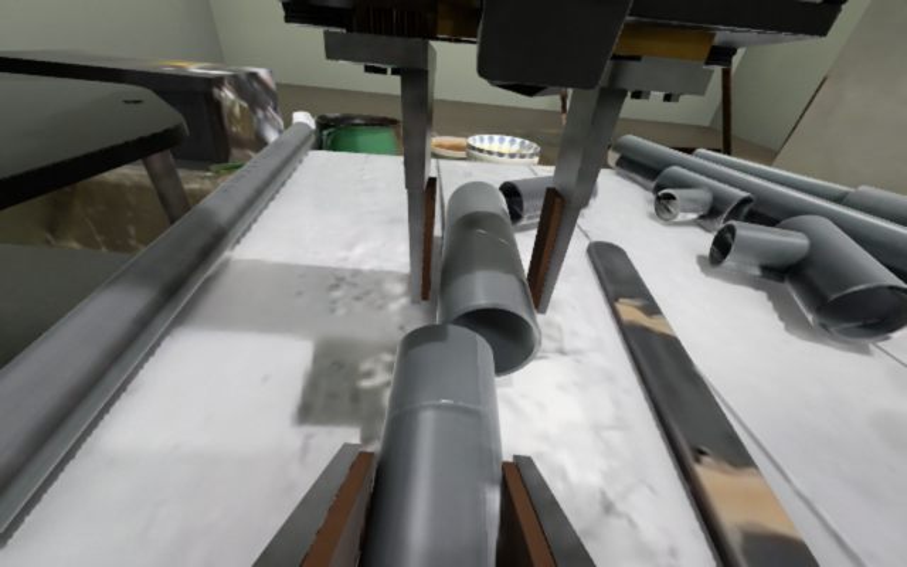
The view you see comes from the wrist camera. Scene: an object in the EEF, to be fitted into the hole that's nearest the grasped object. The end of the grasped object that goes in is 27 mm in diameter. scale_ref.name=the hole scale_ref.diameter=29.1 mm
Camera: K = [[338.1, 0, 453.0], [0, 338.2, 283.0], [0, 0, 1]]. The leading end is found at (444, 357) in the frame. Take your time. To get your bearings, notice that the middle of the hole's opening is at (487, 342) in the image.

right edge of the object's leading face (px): (493, 357)
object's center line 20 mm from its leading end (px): (439, 425)
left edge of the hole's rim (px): (440, 343)
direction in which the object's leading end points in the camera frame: [0.04, -0.64, 0.77]
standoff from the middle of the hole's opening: 9.9 mm
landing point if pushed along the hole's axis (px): (446, 331)
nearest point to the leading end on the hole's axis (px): (489, 368)
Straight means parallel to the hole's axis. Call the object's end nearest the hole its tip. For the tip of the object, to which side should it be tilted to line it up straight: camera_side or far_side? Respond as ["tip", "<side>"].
["tip", "far_side"]
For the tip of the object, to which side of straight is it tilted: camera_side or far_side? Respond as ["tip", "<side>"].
["tip", "camera_side"]
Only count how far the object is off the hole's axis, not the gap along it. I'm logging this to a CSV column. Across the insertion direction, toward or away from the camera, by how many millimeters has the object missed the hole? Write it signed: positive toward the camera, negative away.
4.9
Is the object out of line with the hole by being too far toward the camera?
Yes
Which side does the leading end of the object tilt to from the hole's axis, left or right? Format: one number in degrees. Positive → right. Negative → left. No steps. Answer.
1
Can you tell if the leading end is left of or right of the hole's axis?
left
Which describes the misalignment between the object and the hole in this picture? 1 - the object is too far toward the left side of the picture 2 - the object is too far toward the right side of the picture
1
